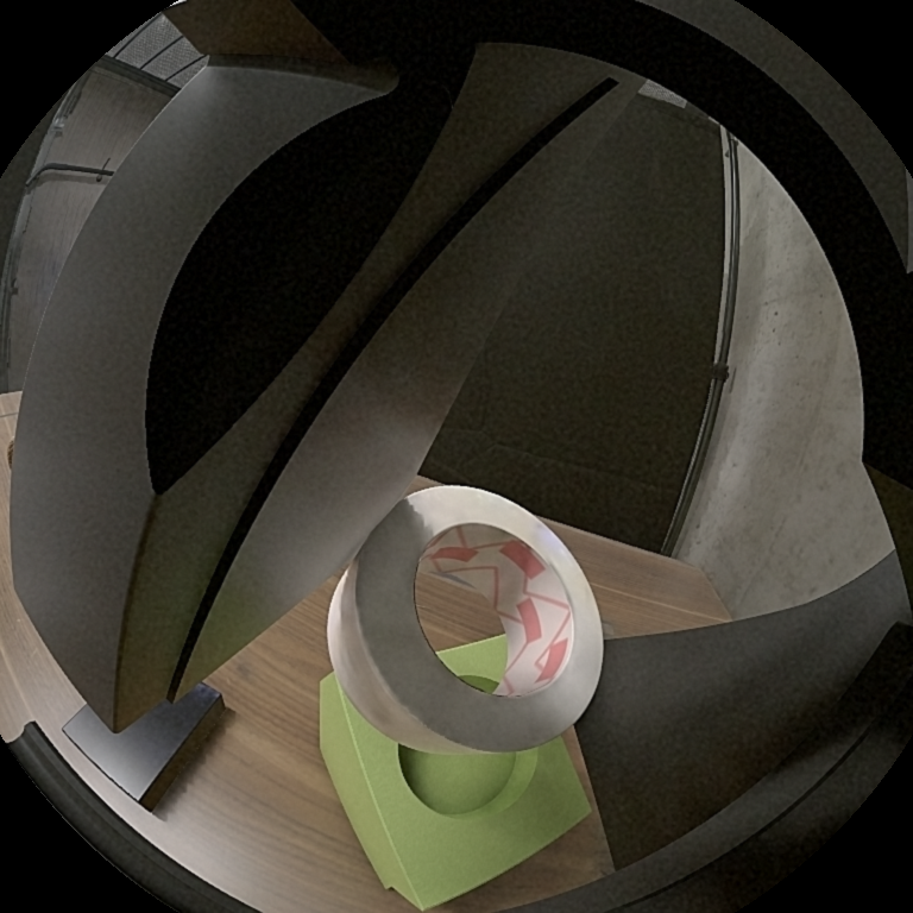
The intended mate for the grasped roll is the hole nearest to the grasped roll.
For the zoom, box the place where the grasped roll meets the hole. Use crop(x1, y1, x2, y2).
crop(100, 433, 580, 913)
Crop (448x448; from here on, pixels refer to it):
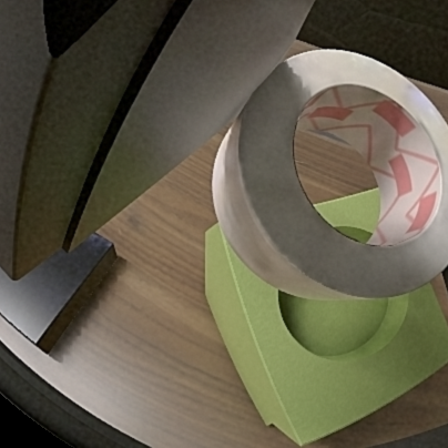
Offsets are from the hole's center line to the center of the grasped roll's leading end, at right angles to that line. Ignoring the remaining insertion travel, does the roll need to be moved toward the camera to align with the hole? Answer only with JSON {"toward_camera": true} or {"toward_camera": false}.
{"toward_camera": false}
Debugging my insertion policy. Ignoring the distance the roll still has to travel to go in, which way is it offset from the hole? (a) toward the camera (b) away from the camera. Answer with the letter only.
a
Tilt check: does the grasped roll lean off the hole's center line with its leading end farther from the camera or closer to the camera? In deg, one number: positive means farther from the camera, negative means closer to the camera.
-1
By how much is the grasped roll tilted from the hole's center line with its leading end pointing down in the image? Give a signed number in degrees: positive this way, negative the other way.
0
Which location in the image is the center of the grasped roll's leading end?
(322, 191)
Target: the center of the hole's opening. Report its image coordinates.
(349, 293)
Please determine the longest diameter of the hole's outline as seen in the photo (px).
135
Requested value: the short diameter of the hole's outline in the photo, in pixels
130
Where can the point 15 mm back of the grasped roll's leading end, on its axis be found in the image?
(348, 176)
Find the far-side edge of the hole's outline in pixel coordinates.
(405, 274)
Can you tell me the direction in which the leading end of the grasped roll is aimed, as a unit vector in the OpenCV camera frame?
[-0.48, 0.64, 0.60]
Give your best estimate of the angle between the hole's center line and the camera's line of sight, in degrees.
30
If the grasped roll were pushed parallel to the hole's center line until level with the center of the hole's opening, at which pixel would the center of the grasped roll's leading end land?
(265, 222)
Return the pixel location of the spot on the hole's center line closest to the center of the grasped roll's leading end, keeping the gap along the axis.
(434, 284)
